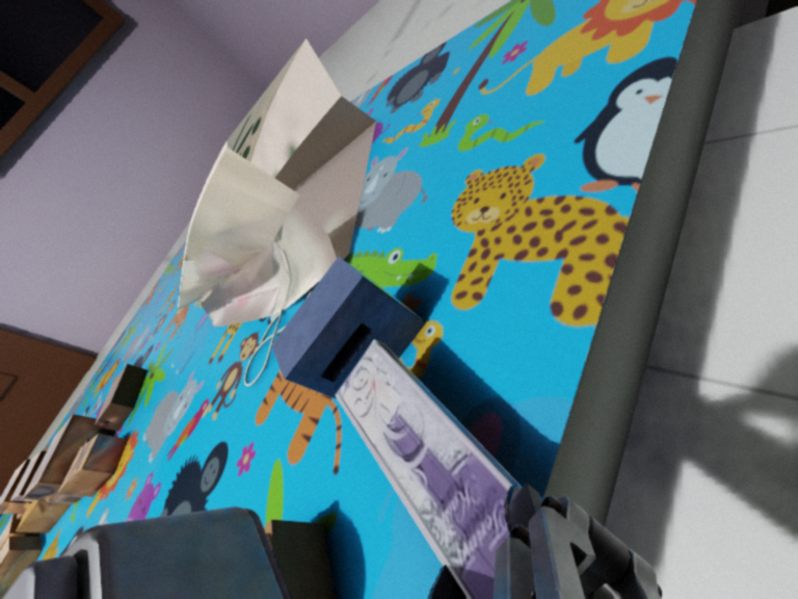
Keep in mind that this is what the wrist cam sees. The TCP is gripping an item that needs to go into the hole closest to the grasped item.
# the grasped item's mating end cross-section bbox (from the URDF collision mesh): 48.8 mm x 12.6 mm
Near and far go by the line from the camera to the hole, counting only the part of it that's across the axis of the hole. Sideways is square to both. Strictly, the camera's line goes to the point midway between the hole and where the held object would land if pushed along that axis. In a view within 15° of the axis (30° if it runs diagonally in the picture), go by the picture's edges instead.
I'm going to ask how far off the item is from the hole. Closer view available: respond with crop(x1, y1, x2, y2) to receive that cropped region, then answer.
crop(230, 209, 620, 599)
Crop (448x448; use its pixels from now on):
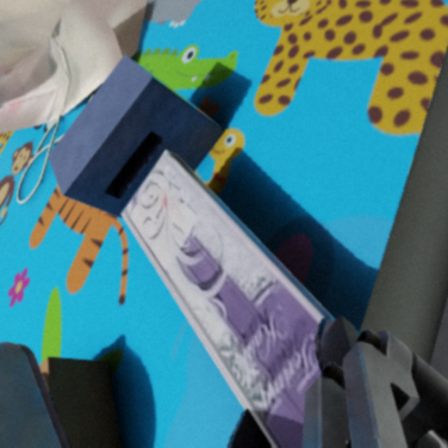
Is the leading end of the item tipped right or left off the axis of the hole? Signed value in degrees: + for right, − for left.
-2
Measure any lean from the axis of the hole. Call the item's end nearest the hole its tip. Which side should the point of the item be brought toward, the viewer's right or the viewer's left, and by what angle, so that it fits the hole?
The viewer's right, 2°
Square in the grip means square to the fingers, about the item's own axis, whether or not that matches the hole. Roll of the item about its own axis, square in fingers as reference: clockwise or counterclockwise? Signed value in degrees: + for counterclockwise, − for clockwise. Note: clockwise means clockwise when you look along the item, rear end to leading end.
1
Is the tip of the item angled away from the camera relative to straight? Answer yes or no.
no
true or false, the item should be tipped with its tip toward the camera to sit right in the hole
false
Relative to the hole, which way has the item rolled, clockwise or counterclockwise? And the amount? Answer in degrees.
3 deg counterclockwise
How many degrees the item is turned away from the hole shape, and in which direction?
3° counterclockwise
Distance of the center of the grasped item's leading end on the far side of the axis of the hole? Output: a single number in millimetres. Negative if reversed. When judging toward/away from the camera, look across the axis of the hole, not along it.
-0.2
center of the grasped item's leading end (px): [148, 183]
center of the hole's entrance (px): [135, 165]
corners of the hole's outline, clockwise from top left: [150, 130], [165, 140], [120, 199], [103, 192]
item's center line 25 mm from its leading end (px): [168, 209]
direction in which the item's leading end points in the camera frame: [-0.55, -0.44, 0.71]
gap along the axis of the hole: 22.6 mm
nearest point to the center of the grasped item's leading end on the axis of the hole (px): [148, 184]
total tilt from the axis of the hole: 7 deg
